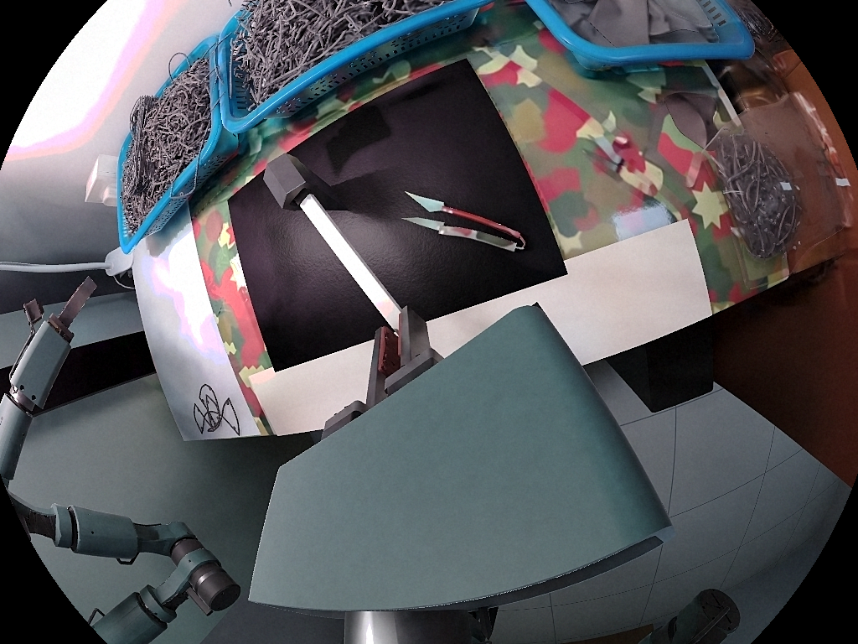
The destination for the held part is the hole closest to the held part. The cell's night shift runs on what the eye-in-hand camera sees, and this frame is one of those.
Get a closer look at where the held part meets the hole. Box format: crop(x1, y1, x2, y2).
crop(260, 160, 360, 260)
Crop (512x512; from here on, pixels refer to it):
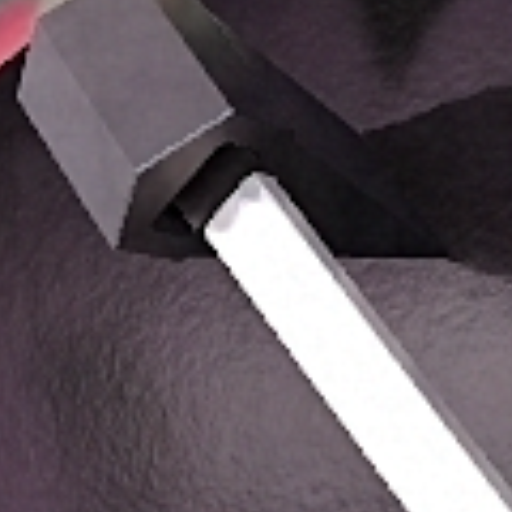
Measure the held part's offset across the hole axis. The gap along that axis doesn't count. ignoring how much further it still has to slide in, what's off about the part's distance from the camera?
it's too far
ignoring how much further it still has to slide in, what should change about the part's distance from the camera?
make it closer
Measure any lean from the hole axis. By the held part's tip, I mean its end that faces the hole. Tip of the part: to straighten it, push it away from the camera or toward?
Away
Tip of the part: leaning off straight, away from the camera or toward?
Toward
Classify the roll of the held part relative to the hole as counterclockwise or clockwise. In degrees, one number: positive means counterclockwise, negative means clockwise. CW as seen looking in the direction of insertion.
3
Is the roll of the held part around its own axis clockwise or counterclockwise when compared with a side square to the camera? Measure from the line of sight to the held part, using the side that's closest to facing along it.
Counterclockwise
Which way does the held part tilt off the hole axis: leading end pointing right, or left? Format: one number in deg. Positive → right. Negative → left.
-1
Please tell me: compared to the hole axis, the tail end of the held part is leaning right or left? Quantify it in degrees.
1 deg right
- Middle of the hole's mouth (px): (205, 190)
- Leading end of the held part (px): (235, 200)
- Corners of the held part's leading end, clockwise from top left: (251, 167), (272, 171), (219, 233), (199, 230)
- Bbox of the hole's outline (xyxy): [146, 140, 264, 238]
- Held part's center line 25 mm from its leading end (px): (332, 331)
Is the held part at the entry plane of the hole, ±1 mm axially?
No
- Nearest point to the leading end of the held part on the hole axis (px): (216, 206)
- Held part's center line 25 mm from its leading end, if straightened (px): (326, 331)
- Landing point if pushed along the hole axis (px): (224, 185)
